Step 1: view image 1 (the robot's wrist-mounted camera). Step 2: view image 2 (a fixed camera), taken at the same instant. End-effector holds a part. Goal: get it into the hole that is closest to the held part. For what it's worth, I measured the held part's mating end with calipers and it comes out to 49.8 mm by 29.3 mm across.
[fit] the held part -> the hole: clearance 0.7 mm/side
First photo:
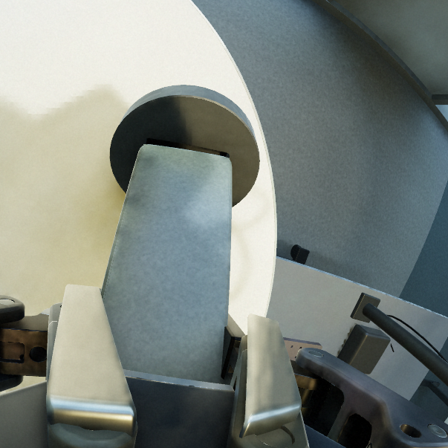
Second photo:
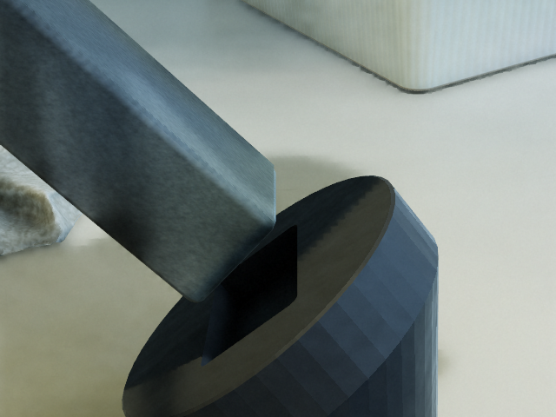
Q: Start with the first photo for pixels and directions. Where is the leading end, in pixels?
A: [184, 167]
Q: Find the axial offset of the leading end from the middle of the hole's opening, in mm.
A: 13.8 mm
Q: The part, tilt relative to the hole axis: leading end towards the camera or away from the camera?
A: towards
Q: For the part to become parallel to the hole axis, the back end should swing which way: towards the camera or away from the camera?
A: towards
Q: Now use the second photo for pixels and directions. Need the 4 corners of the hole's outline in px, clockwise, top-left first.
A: [216, 281], [297, 222], [297, 299], [199, 368]
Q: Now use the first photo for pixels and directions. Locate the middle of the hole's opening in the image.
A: [183, 165]
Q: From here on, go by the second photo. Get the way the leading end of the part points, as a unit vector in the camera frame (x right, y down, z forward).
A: [0.73, 0.64, 0.22]
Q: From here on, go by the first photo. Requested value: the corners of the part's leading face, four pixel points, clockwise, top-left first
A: [145, 142], [229, 156], [218, 191], [143, 178]
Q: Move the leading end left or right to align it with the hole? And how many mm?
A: left, 0.4 mm
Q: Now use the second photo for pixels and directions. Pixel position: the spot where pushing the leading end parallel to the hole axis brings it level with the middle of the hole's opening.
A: [275, 272]
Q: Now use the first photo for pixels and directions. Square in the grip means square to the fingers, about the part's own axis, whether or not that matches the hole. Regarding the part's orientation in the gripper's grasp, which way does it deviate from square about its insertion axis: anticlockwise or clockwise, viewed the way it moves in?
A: Anticlockwise
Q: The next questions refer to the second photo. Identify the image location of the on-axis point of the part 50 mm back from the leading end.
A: [95, 109]
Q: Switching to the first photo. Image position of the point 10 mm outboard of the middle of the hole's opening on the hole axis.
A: [182, 174]
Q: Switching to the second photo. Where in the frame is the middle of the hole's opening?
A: [252, 289]
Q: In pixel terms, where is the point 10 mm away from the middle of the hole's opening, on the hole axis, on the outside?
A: [228, 262]
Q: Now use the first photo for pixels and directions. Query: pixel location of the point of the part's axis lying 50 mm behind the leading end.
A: [173, 237]
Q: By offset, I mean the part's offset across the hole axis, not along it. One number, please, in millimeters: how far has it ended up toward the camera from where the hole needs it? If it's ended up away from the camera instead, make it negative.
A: +7.8 mm
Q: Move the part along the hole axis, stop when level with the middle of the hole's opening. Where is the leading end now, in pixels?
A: [185, 155]
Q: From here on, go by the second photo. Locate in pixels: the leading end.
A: [242, 235]
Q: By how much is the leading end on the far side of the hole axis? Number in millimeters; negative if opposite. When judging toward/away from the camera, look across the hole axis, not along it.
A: -2.2
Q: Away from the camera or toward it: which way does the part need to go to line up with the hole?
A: away
